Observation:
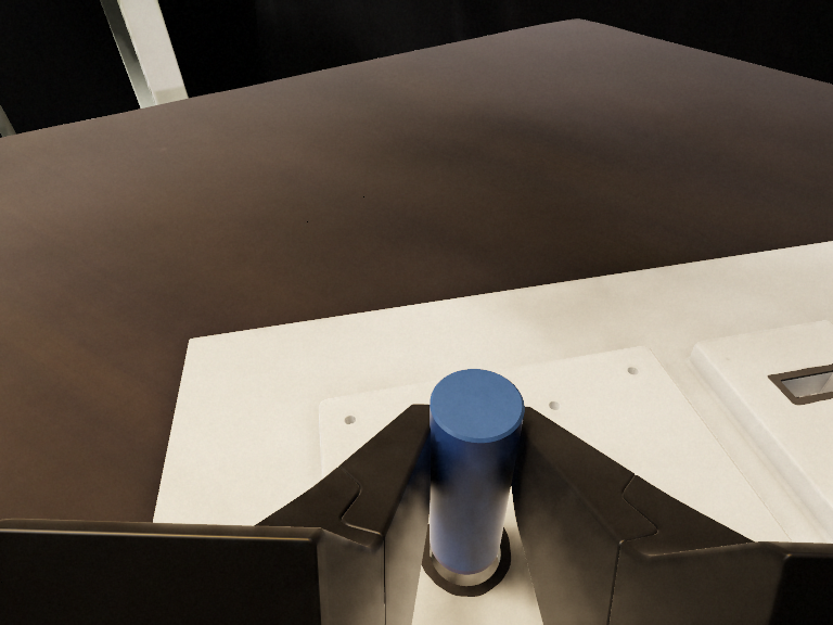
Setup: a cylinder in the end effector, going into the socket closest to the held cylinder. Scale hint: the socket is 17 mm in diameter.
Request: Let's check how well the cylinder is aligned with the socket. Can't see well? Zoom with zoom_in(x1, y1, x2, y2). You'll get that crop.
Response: zoom_in(290, 275, 640, 625)
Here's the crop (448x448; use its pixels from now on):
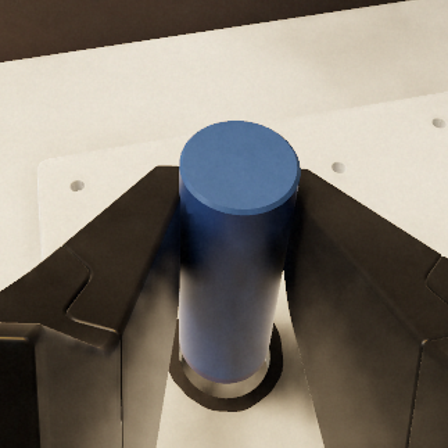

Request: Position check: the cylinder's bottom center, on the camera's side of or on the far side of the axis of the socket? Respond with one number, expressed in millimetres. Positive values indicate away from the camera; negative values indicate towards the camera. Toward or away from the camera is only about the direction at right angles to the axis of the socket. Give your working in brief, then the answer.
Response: Bottom at (223, 339), socket at (224, 351)
Gap along the axis ≈ 7.9 mm
Pushed straight in, it lands at (223, 359)
Its miss has a component of 8.5 px towards the camera
Scale that way ≈ 5.27 px/mm
Offset = 8.5 / 5.27 = 1.6 mm
So: -1.6

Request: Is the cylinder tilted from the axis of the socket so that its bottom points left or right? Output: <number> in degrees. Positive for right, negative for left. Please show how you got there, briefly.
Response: Bottom at (223, 339)
30 mm back along its center line: (232, 244)
If it were straight, that would be at (226, 244)
The difference has a component of 5.6 px right
At about 6.67 px/mm, that's 5.6 / 6.67 = 0.8 mm
Its tail end leans asin(0.8 / 30) = 2° that way, so its bottom points left
So: -2
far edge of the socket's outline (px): (225, 308)
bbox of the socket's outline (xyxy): [179, 308, 270, 398]
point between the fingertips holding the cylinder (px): (220, 199)
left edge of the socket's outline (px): (178, 347)
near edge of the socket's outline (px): (222, 398)
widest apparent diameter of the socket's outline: 93 px
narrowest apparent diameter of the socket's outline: 88 px
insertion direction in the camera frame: [0.04, 0.76, 0.65]
